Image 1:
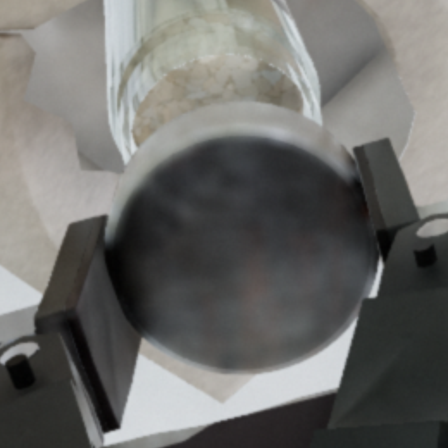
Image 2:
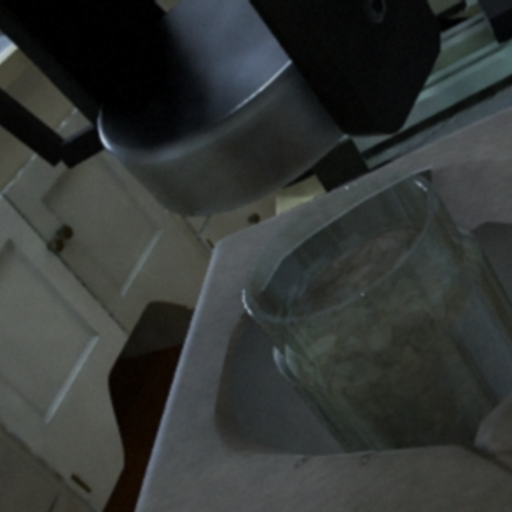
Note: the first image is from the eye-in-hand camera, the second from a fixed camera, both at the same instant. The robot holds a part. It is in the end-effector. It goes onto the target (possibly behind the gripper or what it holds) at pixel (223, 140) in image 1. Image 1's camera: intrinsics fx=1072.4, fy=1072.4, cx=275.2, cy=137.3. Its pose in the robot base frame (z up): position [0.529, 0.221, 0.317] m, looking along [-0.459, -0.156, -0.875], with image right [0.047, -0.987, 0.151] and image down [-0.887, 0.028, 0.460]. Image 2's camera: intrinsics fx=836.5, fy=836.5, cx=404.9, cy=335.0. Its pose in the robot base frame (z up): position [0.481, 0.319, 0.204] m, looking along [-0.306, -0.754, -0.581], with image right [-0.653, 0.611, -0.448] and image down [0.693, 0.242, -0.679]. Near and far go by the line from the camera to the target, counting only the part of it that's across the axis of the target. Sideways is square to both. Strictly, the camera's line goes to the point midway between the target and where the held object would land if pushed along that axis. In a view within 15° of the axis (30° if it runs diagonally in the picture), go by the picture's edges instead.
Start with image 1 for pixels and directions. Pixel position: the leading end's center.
[241, 224]
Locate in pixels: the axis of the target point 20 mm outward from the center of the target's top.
[236, 192]
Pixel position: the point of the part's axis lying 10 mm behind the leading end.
[242, 249]
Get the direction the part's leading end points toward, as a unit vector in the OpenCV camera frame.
[-0.04, -0.33, 0.94]
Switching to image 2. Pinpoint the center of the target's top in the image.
[336, 242]
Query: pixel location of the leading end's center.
[265, 106]
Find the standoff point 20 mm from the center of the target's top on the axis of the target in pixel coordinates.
[274, 149]
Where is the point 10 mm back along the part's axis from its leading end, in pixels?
[226, 57]
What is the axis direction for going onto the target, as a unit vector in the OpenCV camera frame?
[0.45, 0.68, 0.58]
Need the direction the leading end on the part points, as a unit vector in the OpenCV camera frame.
[0.46, 0.54, 0.71]
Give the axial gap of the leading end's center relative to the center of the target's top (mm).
26.0 mm
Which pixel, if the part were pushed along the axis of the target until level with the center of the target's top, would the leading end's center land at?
[346, 231]
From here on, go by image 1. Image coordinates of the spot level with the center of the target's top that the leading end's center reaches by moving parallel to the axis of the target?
[225, 153]
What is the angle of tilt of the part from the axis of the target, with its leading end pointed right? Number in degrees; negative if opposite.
5
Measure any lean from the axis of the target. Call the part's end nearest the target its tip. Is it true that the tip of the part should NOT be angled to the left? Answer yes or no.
no
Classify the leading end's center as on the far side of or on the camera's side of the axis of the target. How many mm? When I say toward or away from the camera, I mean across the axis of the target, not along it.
far side, 2.9 mm
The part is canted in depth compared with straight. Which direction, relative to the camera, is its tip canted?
Away from the camera
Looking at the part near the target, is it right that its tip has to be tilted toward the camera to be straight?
Yes
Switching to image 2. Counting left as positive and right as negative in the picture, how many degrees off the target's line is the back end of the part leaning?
5°
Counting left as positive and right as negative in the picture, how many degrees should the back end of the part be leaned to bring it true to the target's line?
-5°
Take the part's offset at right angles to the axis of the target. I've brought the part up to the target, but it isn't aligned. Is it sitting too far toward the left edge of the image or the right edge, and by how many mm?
The right edge, 2.5 mm
